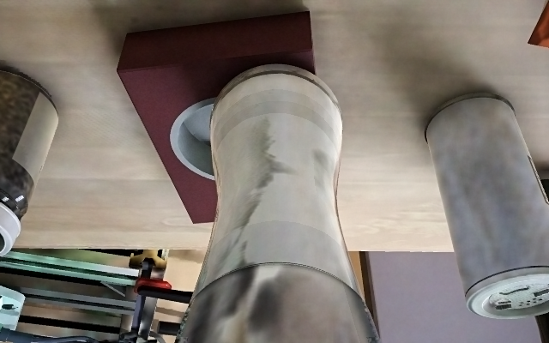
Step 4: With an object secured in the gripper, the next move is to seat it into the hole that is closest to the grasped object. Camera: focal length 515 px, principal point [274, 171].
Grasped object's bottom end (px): [276, 128]
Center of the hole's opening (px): [237, 144]
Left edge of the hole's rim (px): [177, 142]
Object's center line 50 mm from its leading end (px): [276, 180]
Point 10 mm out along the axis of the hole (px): [237, 158]
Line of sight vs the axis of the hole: 49°
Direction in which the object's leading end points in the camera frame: [0.00, -0.48, 0.87]
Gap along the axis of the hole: 13 mm
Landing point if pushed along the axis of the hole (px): [276, 108]
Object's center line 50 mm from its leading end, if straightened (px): [276, 216]
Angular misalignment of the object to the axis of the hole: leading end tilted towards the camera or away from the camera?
Away
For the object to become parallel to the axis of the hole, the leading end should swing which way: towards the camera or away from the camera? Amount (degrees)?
Towards, 23°
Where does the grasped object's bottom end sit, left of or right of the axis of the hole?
Right
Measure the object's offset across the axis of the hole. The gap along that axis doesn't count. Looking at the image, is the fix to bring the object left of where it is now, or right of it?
The fix is to bring it left.
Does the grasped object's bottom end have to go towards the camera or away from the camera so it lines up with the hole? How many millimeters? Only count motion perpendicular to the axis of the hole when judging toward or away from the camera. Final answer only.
Away, 28 mm
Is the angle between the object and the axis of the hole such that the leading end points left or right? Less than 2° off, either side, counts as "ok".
ok
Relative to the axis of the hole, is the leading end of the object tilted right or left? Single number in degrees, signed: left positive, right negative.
-1
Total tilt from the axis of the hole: 23°
